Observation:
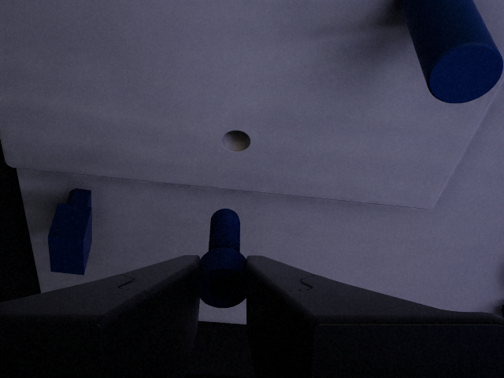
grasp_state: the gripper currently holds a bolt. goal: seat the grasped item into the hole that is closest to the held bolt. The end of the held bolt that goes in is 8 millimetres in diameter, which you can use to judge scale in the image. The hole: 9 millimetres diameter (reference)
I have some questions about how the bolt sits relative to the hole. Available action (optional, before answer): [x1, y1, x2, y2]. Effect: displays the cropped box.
[50, 68, 360, 378]
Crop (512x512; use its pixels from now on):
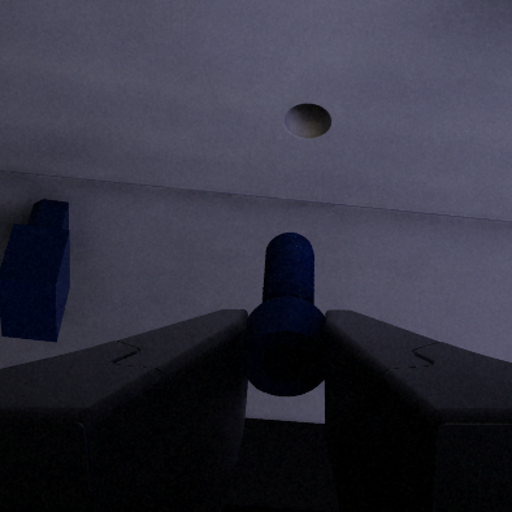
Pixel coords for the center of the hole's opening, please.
(307, 121)
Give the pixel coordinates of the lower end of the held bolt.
(290, 252)
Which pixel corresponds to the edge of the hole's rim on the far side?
(307, 138)
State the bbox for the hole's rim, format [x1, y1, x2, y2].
[285, 104, 330, 138]
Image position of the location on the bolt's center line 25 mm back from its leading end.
(286, 349)
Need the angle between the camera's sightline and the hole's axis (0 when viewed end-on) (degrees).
42°
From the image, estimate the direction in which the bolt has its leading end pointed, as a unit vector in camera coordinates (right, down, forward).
[-0.02, -0.52, 0.86]
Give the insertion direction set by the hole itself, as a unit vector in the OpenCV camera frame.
[0.00, -0.73, 0.69]
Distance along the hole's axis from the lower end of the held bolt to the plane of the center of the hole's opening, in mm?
36 mm
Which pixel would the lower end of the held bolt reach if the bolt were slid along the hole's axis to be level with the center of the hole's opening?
(296, 110)
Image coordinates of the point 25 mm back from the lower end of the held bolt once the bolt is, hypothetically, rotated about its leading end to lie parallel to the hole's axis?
(285, 379)
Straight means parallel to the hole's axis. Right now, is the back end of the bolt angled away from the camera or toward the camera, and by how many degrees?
Toward the camera, 15 degrees
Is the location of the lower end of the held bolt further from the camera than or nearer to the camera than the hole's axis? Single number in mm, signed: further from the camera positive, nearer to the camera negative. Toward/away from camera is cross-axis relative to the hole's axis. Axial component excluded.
-3
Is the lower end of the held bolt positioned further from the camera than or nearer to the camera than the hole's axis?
nearer
